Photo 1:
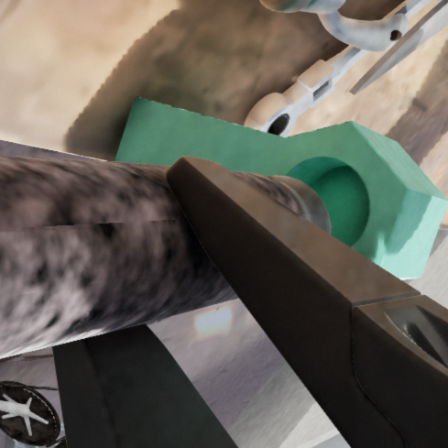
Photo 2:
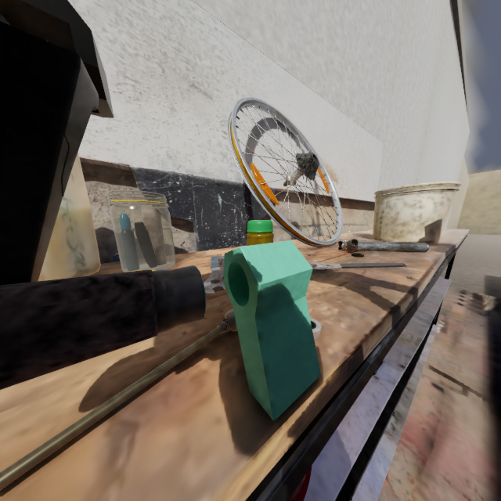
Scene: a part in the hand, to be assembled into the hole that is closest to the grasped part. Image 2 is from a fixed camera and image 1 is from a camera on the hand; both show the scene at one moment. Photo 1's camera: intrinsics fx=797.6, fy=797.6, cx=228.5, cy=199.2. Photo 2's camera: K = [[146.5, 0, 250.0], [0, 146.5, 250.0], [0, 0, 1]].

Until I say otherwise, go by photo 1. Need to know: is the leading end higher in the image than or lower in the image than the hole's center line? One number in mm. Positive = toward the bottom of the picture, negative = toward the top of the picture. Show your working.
Leading end at (281, 229), hole at (320, 207)
Gap along the axis ≈ 21.1 mm
Pushed straight in, it lands at (320, 233)
Its miss has a component of 26.2 px toward the bottom of the picture
Scale that way ≈ 4.32 px/mm
Offset = 26.2 / 4.32 = 6.1 mm
Answer: 6.1

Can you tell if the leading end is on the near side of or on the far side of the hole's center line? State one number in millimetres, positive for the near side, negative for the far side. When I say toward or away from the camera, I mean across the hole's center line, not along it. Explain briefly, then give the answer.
Photo 1: leading end at (281, 229), hole at (320, 207)
Photo 2: leading end at (198, 291), hole at (237, 283)
Let g be the gap along the axis, d the offset away from photo 1's camera, and s the offset downward in photo 1
s ≈ 6.1 mm
In photo 1 it looks 7.0 mm out along the axis: 0.38 g + 0.92 d - 0.04 s = 7.0
In photo 2 it looks 16.6 mm out along the axis: 0.91 g - 0.03 d - 0.42 s = 16.6
Solving: g = 21.0 mm, d = -0.8 mm
Answer: 0.8

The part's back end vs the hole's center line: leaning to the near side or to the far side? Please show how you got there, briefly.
If it were straight, the part would be seen about 25° from end-on
It's seen about 24° from end-on
Its back end leans 25 - 24 = 1° to the near side, so its leading end points to the far side
Answer: Near side

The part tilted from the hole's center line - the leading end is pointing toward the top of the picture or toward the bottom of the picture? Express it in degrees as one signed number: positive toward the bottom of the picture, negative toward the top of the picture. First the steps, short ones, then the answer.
Leading end at (281, 229)
50 mm back along its center line: (149, 239)
If it were straight, that would be at (144, 215)
The difference has a component of 23.2 px toward the bottom of the picture
At about 6.53 px/mm, that's 23.2 / 6.53 = 3.6 mm
Its back end leans asin(3.6 / 50) = 4° that way, so its leading end points toward the top of the picture
Answer: -4

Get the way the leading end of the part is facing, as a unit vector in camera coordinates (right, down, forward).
[0.46, 0.00, 0.89]

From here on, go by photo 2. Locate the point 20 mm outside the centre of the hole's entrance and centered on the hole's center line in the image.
(199, 294)

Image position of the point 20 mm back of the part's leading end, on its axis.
(140, 304)

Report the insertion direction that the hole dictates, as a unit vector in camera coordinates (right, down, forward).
[0.84, -0.12, 0.53]

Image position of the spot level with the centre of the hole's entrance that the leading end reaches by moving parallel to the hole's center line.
(241, 280)

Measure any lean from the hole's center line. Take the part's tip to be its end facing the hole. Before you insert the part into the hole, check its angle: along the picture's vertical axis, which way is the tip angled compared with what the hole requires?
Down

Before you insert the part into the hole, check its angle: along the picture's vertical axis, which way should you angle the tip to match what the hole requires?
Up
